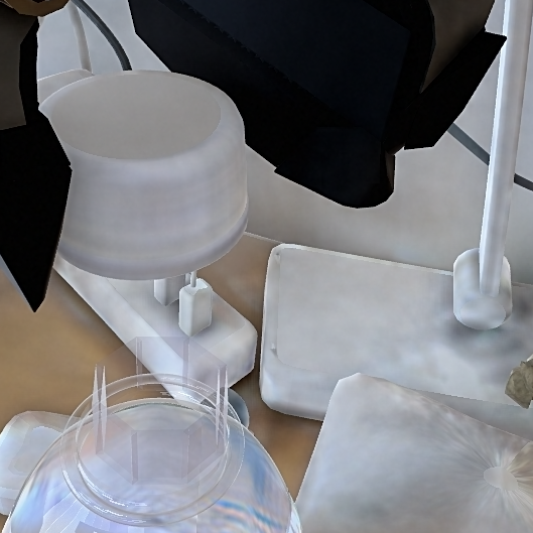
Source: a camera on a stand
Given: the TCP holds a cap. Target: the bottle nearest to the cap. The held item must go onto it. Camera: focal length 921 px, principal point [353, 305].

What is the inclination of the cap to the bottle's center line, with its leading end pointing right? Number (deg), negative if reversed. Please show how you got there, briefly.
Leading end at [147, 217]
10 mm back along its center line: [142, 160]
If it were straight, that would be at [147, 162]
The difference has a component of 5.3 px left
At about 7.23 px/mm, that's 5.3 / 7.23 = 0.7 mm
Its top leans asin(0.7 / 10) = 4° that way, so its leading end points right
Answer: 4
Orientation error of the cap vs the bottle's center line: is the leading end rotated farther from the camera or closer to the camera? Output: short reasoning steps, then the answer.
Leading end at [147, 217]
10 mm back along its center line: [142, 160]
If it were straight, that would be at [147, 162]
The difference has a component of 2.1 px farther from the camera
At about 4.17 px/mm, that's 2.1 / 4.17 = 0.5 mm
Its top leans asin(0.5 / 10) = 3° that way, so its leading end points closer to the camera
Answer: closer
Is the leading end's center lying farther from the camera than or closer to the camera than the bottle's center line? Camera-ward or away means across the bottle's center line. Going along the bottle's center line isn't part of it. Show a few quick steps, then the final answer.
Leading end at [147, 217], bottle at [161, 383]
Gap along the axis ≈ 35.3 mm
Pushed straight on, it lands at [149, 374]
Its miss has a component of 10.1 px farther from the camera
Scale that way ≈ 4.33 px/mm
Offset = 10.1 / 4.33 = 2.3 mm
Answer: farther
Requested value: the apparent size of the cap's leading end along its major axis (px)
205 px
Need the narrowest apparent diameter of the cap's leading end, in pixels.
119 px
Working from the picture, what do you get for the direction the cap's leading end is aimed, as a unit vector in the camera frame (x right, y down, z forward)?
[-0.07, 0.75, 0.66]
